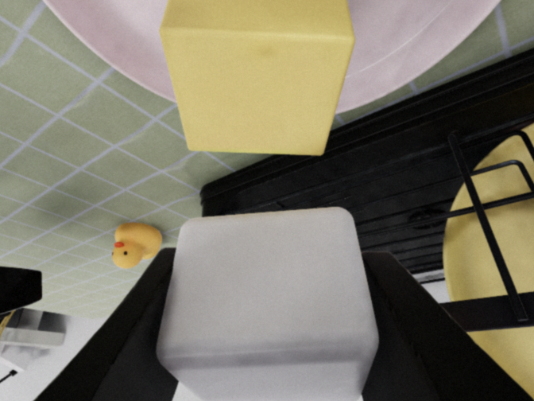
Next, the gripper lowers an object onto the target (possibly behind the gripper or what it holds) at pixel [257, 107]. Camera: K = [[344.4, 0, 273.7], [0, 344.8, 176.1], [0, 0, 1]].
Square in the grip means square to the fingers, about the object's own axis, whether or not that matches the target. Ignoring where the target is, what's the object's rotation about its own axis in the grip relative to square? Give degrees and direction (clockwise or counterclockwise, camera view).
7.6° counterclockwise
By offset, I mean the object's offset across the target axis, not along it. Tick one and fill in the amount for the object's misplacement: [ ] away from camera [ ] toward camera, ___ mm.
Away from camera, 22.1 mm
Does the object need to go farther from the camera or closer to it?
Closer to the camera, by 22.1 mm.
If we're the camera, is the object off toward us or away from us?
away from us
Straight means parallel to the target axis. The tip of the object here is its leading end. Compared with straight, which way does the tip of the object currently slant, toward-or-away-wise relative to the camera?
Away from the camera
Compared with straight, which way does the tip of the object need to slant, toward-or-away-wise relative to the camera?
Toward the camera
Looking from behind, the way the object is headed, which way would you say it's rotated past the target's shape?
Counterclockwise.
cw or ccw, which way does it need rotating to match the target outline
cw
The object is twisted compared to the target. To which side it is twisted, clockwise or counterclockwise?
Counterclockwise
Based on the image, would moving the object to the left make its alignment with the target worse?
No
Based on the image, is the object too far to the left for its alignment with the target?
No
